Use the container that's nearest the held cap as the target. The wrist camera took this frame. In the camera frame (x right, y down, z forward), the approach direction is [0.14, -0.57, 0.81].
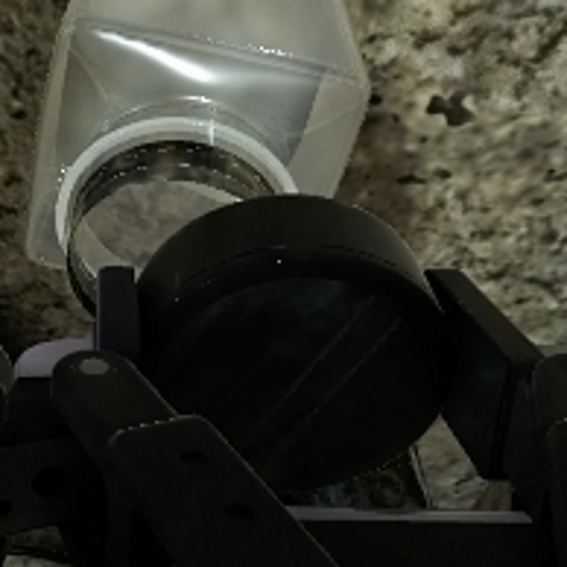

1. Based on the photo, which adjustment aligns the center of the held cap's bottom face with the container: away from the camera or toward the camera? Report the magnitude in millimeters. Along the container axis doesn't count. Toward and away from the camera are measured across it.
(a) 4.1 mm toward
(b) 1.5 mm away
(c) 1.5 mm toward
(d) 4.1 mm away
d

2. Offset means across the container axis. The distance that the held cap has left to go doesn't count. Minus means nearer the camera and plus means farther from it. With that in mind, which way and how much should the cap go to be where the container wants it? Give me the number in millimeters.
+4.1 mm

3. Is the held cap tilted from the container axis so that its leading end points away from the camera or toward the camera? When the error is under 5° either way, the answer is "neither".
neither

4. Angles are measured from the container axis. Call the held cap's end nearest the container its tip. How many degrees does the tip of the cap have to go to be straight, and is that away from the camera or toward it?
2°, toward the camera

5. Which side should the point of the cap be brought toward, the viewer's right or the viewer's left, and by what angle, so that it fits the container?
The viewer's right, 6°

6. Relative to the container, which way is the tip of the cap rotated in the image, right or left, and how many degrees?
Left, 6 degrees

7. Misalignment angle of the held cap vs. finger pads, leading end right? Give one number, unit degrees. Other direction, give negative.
0

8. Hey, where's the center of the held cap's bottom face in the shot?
(273, 316)

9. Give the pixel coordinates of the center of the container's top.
(173, 271)

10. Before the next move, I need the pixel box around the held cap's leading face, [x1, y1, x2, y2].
[128, 191, 423, 420]

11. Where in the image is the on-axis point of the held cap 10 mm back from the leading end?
(282, 351)

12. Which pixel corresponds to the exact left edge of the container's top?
(59, 269)

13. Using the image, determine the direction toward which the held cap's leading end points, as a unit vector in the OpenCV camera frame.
[0.04, -0.54, 0.84]

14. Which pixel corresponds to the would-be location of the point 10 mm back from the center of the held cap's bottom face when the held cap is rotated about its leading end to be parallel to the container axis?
(276, 353)

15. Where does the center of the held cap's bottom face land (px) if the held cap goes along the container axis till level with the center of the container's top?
(270, 258)
